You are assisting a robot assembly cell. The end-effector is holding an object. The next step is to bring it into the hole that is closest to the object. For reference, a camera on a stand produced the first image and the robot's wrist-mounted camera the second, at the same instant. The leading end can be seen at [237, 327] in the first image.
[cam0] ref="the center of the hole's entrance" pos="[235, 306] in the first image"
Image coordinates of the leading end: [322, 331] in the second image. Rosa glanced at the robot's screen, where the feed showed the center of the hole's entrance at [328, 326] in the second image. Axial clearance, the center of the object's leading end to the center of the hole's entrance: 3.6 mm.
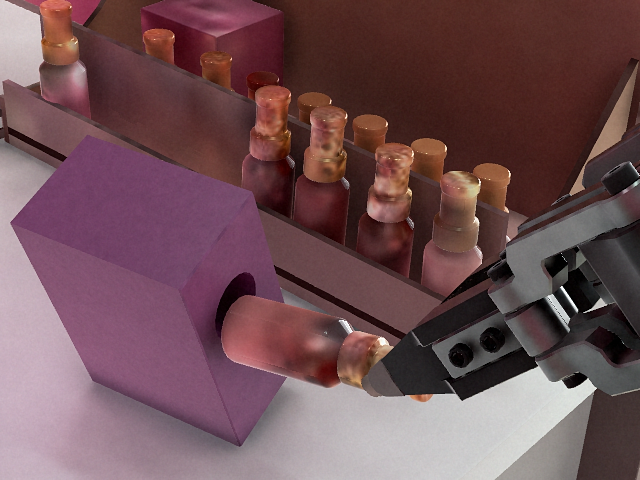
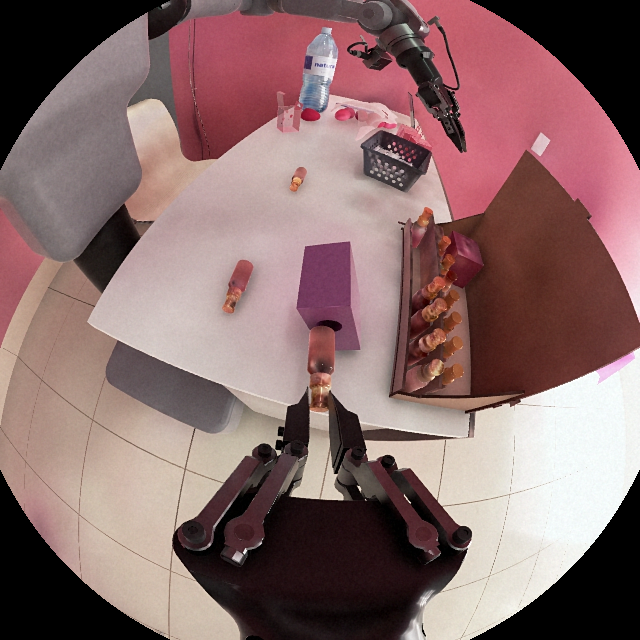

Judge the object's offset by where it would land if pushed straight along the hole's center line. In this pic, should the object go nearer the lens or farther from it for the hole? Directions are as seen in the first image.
Farther

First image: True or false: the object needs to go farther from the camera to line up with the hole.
True

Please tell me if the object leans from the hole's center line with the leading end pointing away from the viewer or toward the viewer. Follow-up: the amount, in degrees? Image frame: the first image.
away, 4.6 degrees

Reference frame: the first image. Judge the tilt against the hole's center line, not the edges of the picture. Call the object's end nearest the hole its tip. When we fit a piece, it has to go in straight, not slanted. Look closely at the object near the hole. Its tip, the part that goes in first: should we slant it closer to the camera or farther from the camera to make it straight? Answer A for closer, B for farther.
A

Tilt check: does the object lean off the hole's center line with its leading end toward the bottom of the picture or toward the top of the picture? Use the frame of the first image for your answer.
down

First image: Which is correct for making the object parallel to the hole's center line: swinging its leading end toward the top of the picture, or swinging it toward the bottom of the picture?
up

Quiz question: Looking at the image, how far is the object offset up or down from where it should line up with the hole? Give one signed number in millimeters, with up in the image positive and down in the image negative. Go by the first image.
-5.1 mm

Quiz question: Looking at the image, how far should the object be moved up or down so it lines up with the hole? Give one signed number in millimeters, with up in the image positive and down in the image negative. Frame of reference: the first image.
+5.1 mm
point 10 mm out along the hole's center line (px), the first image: [266, 318]
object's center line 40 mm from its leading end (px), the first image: [364, 360]
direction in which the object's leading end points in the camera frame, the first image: [-0.86, -0.18, 0.48]
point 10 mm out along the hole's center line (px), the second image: [328, 338]
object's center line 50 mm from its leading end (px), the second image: [319, 396]
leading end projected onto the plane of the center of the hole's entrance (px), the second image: [322, 327]
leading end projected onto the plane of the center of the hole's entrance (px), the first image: [227, 322]
